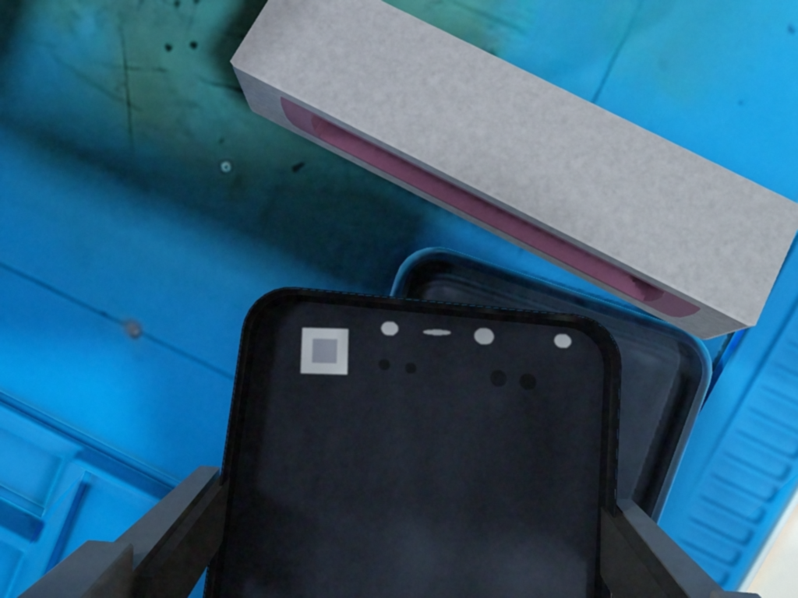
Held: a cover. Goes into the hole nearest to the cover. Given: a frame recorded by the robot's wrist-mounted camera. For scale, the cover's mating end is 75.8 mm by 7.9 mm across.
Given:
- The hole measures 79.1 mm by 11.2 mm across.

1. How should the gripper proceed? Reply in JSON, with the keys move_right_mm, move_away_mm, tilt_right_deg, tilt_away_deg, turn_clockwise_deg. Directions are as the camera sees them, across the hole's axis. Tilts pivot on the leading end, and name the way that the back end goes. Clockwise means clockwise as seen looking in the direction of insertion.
{"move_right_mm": -0.3, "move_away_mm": -3.7, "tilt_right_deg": -22, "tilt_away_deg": 2, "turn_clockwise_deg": 1}
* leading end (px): (434,301)
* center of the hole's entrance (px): (481,209)
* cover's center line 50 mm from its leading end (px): (410,557)
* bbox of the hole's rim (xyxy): [309, 112, 668, 304]
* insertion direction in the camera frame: [0.47, -0.87, 0.17]
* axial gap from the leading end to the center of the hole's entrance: 20.7 mm
